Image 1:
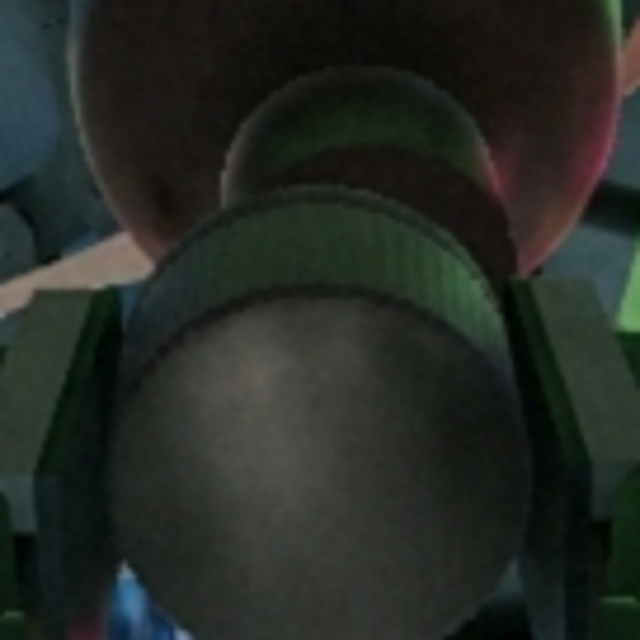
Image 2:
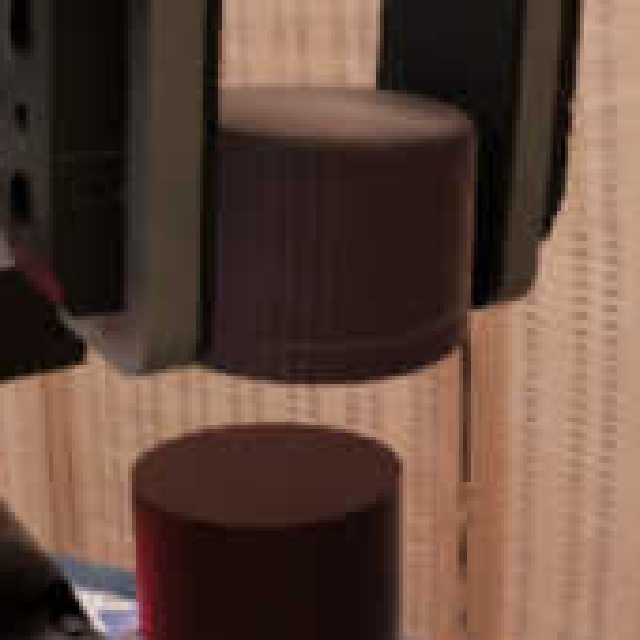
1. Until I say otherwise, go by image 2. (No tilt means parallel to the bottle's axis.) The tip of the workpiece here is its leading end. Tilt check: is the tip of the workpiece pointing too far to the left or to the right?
left
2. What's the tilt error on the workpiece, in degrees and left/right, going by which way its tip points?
3° left
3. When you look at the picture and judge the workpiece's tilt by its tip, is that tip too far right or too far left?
The tip is too far left.
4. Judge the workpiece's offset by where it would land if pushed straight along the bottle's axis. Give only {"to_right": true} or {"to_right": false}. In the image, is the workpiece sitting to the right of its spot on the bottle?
{"to_right": true}
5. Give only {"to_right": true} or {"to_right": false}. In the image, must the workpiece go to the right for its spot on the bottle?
{"to_right": false}
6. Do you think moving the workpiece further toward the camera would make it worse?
No
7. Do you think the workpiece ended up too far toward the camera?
No
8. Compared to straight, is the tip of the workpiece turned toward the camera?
No
